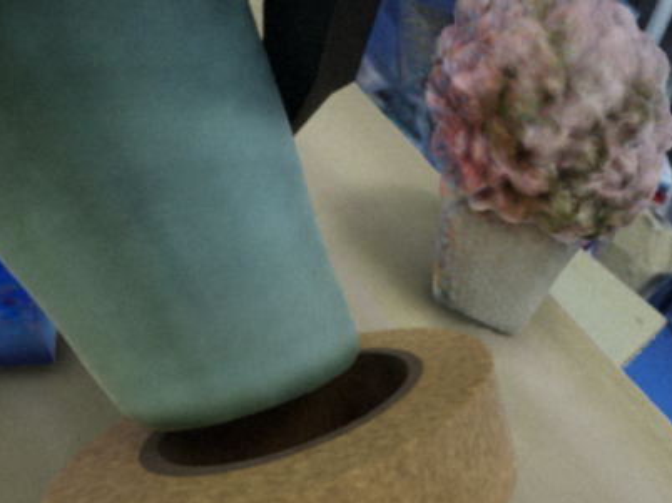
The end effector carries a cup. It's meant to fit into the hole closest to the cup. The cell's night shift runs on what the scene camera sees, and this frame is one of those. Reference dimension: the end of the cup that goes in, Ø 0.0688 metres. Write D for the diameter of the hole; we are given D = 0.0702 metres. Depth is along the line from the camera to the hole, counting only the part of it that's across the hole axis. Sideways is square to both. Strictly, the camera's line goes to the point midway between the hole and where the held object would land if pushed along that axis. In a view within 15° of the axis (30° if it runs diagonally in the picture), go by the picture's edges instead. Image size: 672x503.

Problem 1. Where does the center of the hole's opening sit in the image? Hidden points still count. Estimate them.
[291, 399]
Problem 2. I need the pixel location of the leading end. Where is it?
[259, 385]
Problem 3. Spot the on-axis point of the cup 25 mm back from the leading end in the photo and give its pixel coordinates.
[215, 303]
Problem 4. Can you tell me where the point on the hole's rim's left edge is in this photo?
[157, 448]
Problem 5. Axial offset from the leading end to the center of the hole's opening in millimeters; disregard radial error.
3 mm
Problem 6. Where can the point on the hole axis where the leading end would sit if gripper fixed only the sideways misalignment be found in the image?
[287, 391]
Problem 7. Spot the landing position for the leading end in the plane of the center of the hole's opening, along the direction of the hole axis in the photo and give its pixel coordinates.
[263, 393]
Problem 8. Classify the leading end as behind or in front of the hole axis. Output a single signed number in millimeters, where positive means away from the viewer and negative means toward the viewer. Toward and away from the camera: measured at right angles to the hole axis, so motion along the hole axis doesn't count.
16
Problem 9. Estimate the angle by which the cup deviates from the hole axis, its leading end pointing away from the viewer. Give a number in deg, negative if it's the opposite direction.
-3
